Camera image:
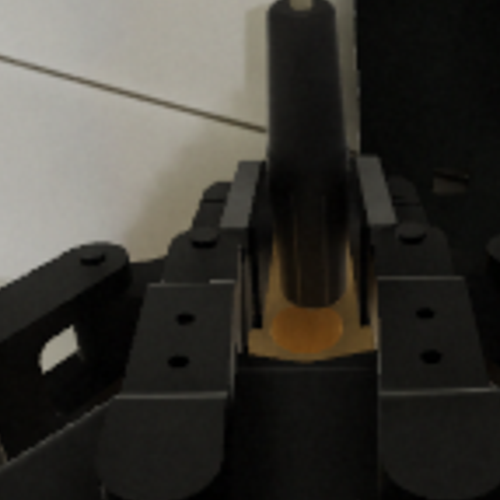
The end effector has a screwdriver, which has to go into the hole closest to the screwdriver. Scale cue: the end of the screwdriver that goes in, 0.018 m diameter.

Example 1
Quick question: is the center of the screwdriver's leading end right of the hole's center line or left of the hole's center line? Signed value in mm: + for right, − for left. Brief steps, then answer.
Leading end at (313, 289), hole at (306, 327)
Gap along the axis ≈ 7.9 mm
Pushed straight in, it lands at (314, 310)
Its miss has a component of 8.7 px right
Scale that way ≈ 3.8 px/mm
Offset = 8.7 / 3.8 = 2.3 mm
Final answer: +2.3

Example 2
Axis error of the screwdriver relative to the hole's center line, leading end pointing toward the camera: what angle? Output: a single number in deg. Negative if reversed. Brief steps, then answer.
Leading end at (313, 289)
50 mm back along its center line: (306, 139)
If it were straight, that would be at (306, 122)
The difference has a component of 15.2 px toward the camera
At about 2.29 px/mm, that's 15.2 / 2.29 = 6.6 mm
Its tail end leans asin(6.6 / 50) = 8° that way, so its leading end points away from the camera
Final answer: -8

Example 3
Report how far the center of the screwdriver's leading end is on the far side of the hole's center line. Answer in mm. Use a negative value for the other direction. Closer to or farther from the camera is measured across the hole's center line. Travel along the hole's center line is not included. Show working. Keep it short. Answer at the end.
Leading end at (313, 289), hole at (306, 327)
Gap along the axis ≈ 7.9 mm
Pushed straight in, it lands at (314, 310)
Its miss has a component of 16.6 px away from the camera
Scale that way ≈ 2.65 px/mm
Offset = 16.6 / 2.65 = 6.3 mm
Final answer: +6.3
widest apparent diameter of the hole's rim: 72 px
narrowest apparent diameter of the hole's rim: 51 px
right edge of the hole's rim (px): (343, 325)
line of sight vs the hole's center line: 44°
